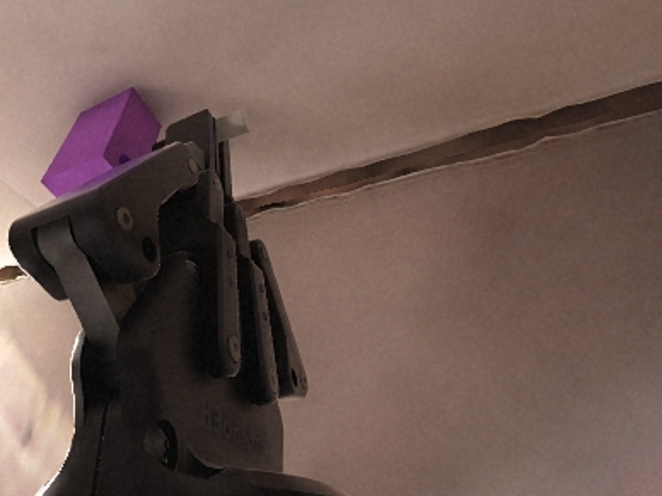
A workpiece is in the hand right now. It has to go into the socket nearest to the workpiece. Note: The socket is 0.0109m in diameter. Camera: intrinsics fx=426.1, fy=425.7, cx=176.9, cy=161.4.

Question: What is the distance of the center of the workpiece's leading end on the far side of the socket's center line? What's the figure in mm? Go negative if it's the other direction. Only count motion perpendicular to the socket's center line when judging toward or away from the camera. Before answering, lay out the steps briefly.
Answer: Leading end at (157, 153), socket at (126, 164)
Gap along the axis ≈ 16.0 mm
Pushed straight in, it lands at (130, 164)
Its miss has a component of 3.7 px away from the camera
Scale that way ≈ 1.15 px/mm
Offset = 3.7 / 1.15 = 3.2 mm
=> 3.2
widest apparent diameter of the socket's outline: 23 px
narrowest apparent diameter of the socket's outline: 13 px
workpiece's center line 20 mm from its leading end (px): (194, 138)
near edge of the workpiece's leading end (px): (152, 155)
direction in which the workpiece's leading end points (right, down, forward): [-0.84, 0.32, 0.44]
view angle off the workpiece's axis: 62 degrees
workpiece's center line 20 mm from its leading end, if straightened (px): (194, 139)
